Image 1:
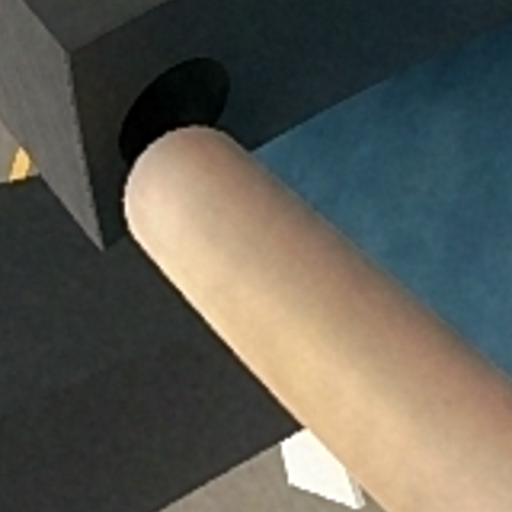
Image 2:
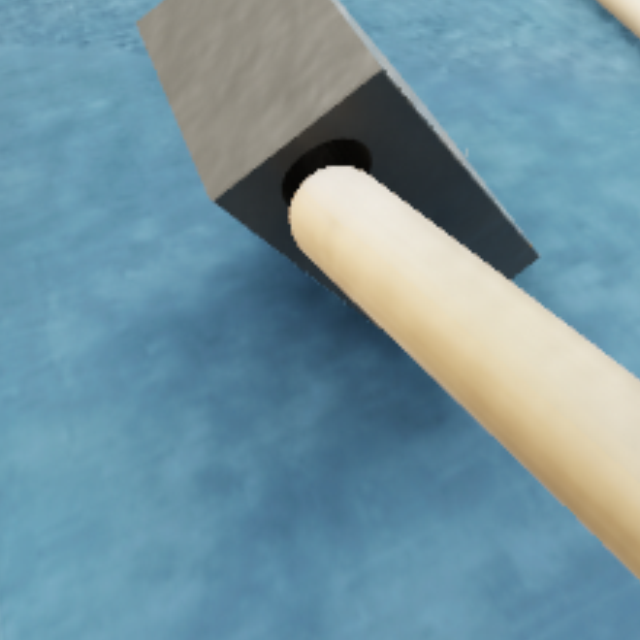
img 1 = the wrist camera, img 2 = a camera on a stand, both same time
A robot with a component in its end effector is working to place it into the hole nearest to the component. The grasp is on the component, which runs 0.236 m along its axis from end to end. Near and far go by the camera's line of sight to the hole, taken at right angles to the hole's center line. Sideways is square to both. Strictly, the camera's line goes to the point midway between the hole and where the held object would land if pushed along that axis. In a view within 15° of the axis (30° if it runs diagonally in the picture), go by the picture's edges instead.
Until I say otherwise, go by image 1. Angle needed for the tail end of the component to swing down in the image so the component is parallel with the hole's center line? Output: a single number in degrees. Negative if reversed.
+1

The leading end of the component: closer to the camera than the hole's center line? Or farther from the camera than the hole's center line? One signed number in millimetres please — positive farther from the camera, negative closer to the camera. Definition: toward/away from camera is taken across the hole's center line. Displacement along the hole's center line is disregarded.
+0.1

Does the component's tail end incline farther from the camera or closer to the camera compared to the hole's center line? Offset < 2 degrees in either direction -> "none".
closer

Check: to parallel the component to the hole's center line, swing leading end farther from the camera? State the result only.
no

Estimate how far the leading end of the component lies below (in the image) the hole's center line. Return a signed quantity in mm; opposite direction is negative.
+4.8

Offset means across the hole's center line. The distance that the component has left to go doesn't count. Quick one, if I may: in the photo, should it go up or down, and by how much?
Up, 4.8 mm
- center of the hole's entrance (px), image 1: [175, 115]
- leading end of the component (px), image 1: [169, 174]
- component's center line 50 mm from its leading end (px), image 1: [419, 426]
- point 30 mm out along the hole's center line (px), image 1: [319, 269]
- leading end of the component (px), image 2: [319, 198]
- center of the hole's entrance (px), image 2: [327, 176]
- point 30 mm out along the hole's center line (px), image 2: [417, 332]
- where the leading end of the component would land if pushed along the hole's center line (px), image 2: [304, 171]
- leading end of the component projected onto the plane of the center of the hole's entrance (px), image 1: [144, 146]

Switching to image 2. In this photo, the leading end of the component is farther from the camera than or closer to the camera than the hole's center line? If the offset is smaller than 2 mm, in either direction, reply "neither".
closer

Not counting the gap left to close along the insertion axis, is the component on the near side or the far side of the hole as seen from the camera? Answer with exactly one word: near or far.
near

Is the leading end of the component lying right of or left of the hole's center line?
left

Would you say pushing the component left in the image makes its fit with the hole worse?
Yes
